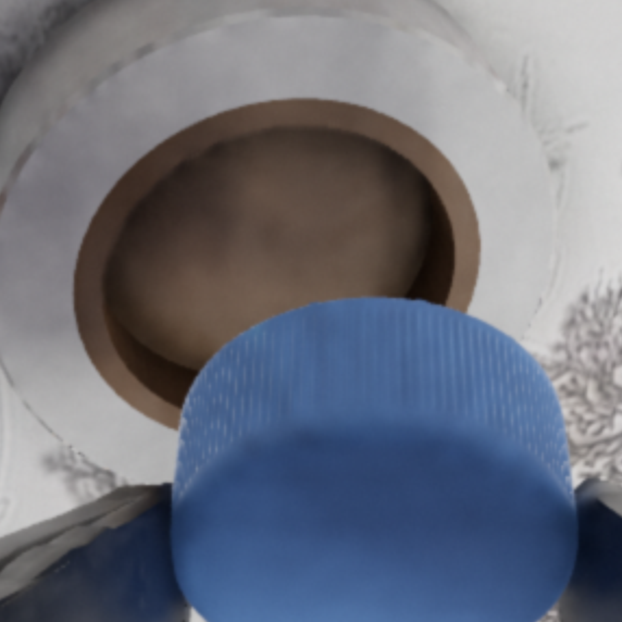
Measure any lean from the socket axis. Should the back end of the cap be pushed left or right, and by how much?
Right, 14°
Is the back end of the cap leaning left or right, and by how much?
Left, 14°
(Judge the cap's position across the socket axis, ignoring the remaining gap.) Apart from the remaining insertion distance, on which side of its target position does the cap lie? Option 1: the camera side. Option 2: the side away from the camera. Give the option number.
1
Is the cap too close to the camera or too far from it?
Too close
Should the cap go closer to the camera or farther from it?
Farther
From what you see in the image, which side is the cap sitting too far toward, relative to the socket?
The right
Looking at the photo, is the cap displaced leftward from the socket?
No
